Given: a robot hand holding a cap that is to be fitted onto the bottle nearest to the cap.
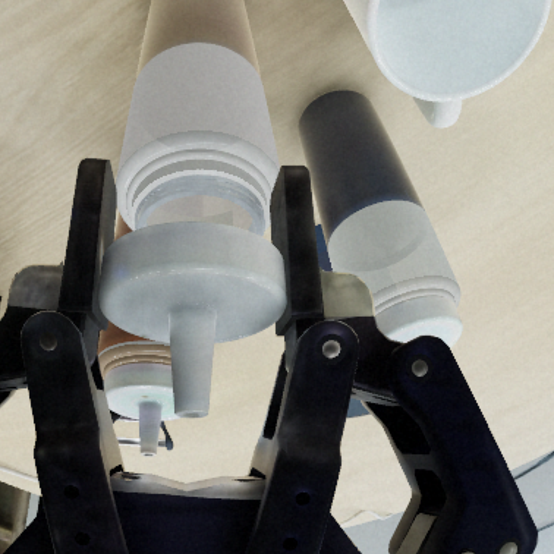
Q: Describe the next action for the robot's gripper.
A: Tilt the cap's rear end 9° nearer to the camera, pivoting on its leading end. Shift the cap 2 mm to the right and 12 mm further from the camera. Then push it straight on.

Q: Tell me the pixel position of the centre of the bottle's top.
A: [199, 235]

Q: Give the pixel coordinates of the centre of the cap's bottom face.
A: [192, 270]

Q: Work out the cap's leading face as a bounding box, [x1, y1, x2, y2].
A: [102, 220, 283, 308]

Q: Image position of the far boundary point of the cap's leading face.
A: [193, 308]

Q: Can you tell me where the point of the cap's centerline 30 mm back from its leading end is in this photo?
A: [191, 398]

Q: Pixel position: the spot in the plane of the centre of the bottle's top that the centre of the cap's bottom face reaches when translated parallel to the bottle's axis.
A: [192, 203]

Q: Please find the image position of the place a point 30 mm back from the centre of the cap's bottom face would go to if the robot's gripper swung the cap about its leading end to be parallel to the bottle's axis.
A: [193, 391]

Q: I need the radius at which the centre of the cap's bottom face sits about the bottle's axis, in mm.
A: 12 mm
